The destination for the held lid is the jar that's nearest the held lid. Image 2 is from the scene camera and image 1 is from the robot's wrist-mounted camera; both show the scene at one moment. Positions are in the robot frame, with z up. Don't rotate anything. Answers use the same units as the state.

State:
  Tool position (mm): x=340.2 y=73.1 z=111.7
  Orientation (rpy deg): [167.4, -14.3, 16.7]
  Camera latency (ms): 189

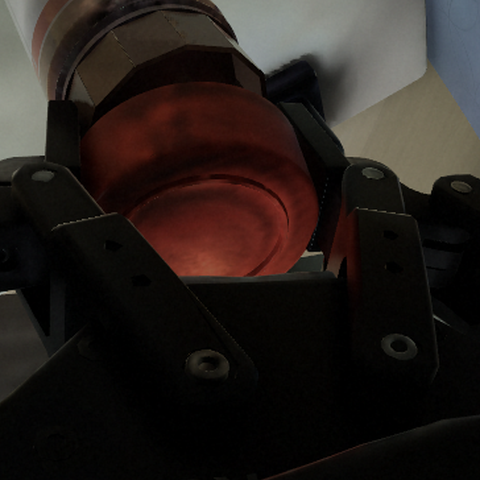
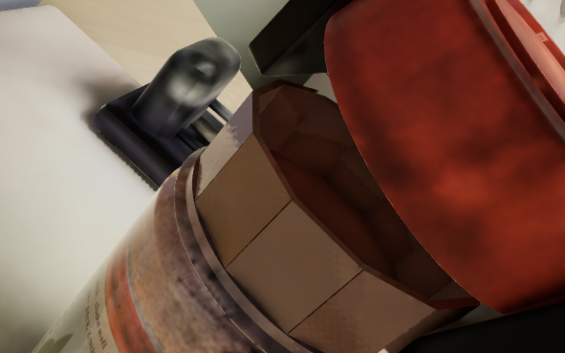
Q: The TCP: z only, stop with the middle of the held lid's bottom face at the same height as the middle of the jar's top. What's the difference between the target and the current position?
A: x=0.0 y=0.0 z=-10.1
